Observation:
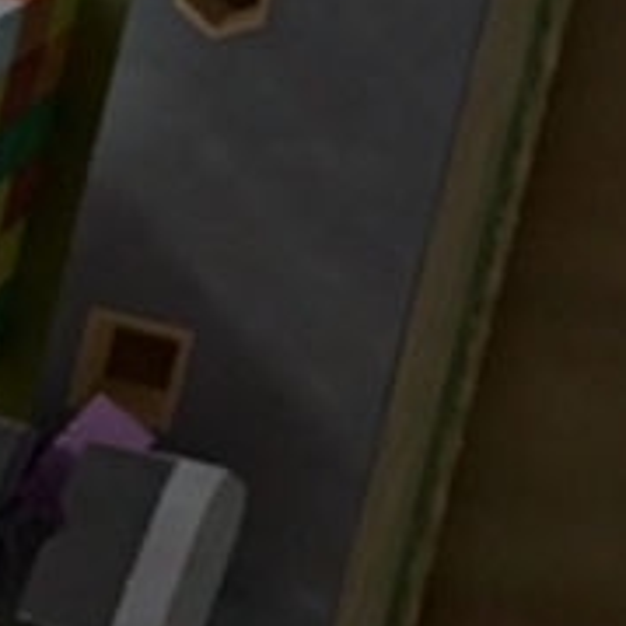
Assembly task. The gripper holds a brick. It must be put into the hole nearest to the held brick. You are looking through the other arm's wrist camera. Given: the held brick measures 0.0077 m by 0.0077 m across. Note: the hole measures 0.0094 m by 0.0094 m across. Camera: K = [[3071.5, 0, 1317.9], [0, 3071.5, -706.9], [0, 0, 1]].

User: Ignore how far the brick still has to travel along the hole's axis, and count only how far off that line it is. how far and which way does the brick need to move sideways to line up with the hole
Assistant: 2.7 mm left
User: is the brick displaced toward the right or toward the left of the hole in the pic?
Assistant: toward the right
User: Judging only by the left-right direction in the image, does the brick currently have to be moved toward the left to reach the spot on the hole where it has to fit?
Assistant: Yes
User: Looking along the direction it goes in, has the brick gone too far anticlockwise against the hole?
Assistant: No
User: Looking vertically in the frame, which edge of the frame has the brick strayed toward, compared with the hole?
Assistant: The bottom edge
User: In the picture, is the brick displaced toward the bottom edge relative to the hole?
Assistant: Yes
